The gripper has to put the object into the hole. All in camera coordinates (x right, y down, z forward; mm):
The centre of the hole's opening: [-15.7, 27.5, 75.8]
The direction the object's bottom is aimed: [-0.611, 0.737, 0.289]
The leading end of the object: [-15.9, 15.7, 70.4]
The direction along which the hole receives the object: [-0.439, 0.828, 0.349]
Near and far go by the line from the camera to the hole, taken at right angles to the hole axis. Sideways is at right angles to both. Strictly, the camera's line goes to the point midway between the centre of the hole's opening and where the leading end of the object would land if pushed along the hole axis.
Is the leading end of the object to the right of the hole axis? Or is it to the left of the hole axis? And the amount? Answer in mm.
Left, 6 mm
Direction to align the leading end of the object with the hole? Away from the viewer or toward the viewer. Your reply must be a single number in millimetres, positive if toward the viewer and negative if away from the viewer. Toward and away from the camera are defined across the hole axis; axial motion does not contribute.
-1
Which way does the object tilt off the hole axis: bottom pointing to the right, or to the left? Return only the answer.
Left
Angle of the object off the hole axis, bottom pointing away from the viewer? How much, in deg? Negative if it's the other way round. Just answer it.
-2.5
